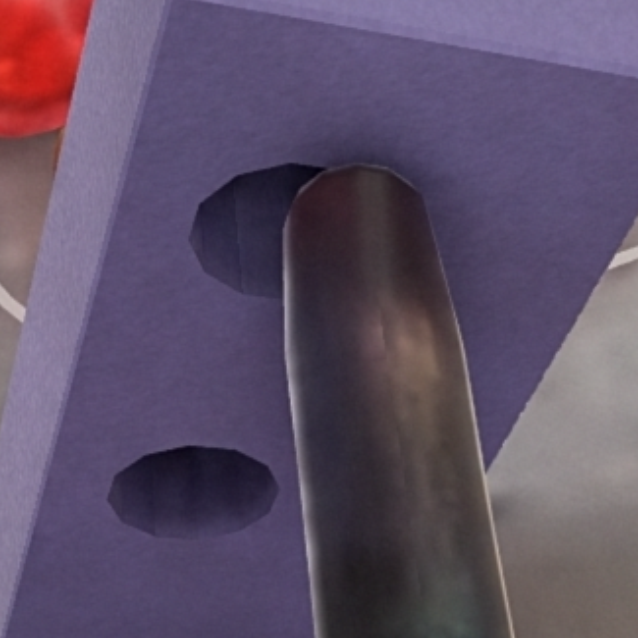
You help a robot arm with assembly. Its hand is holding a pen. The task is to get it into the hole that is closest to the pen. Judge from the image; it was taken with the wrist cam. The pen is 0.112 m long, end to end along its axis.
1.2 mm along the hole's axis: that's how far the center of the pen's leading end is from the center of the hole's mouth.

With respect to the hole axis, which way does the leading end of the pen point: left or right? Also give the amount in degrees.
0°
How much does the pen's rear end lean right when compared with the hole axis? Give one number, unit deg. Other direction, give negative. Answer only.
0
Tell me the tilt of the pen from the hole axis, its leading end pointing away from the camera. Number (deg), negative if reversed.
0
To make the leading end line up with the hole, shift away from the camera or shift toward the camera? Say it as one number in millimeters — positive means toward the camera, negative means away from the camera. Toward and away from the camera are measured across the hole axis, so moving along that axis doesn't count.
-4.7
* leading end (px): (353, 194)
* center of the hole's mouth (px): (292, 234)
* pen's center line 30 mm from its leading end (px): (405, 574)
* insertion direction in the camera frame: [-0.14, -0.86, 0.49]
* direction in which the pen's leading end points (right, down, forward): [-0.15, -0.86, 0.49]
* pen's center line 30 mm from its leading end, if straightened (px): (402, 576)
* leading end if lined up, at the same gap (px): (293, 248)
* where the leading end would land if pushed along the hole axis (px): (351, 181)
